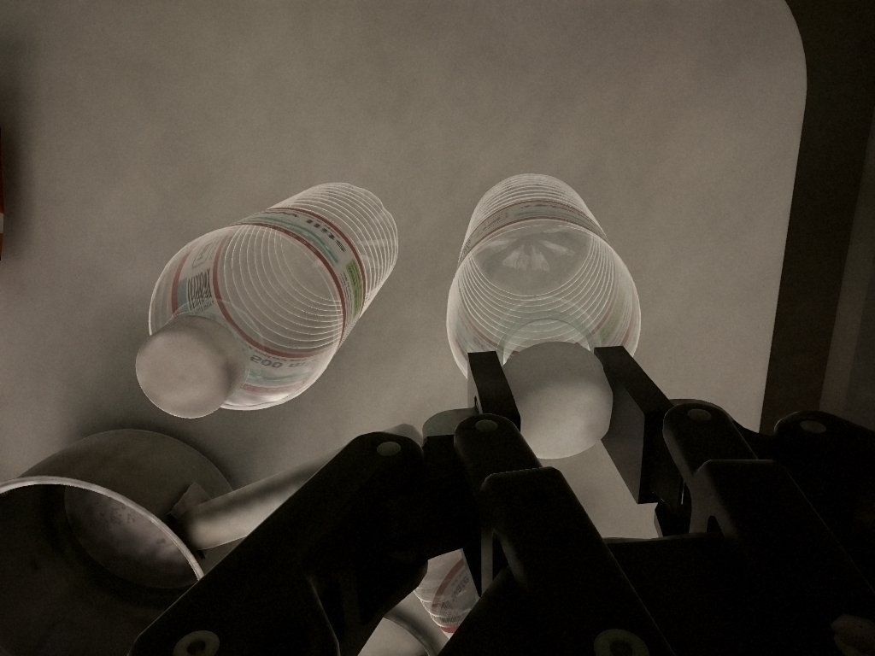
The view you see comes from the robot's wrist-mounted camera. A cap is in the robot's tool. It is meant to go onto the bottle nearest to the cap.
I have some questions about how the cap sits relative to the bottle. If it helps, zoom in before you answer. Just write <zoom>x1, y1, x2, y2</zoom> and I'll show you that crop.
<zoom>410, 280, 650, 520</zoom>
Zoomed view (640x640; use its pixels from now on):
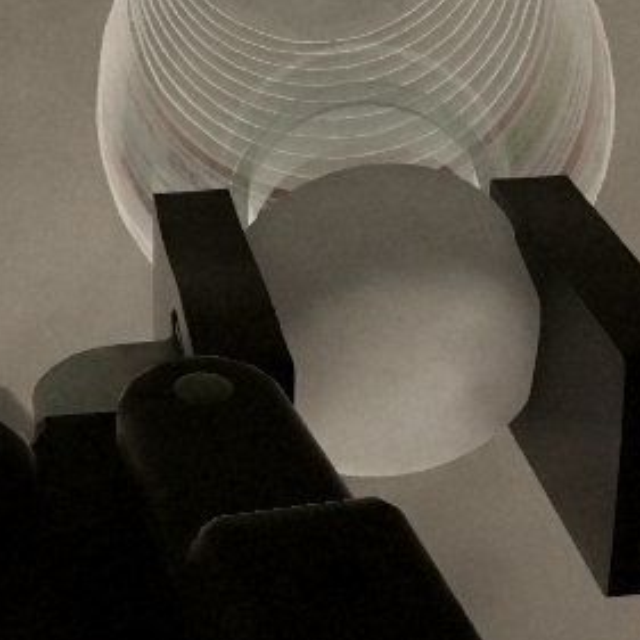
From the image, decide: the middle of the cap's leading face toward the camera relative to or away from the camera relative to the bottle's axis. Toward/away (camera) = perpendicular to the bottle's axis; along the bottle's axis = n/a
toward
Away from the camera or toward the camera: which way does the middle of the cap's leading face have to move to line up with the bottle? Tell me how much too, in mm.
away, 2.1 mm
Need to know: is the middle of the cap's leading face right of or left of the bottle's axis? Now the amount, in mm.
left, 0.5 mm
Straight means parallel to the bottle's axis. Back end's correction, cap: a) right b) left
b
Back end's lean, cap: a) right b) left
a
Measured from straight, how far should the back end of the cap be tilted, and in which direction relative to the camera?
16°, toward the camera
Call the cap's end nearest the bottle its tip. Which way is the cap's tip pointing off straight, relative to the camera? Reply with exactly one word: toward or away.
toward
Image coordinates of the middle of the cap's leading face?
[370, 287]
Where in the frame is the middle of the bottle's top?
[364, 215]
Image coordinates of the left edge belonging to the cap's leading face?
[222, 317]
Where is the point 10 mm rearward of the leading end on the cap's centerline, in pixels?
[393, 359]
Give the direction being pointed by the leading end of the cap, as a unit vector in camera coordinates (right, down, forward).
[-0.06, -0.55, 0.83]
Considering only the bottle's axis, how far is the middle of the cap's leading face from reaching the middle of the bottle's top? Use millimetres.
22.6 mm
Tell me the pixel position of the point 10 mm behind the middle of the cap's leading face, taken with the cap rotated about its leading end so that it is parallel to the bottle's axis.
[377, 335]
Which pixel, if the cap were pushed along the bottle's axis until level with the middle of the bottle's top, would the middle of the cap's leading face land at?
[357, 197]
